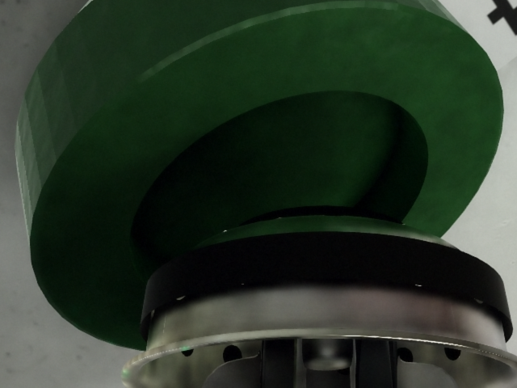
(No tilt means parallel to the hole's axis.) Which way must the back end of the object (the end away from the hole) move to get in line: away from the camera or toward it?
Toward it
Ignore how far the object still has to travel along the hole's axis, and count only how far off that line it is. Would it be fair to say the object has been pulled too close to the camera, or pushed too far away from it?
pulled
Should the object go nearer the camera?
No
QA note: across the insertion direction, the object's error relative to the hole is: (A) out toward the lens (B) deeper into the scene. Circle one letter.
A
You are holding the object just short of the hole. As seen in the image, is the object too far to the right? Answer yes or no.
Yes
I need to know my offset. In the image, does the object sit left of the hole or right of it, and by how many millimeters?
Right of it, 4.0 mm
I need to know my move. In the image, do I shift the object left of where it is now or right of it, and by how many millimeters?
Left of it, 4.0 mm
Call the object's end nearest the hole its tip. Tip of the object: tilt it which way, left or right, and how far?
24° to the left
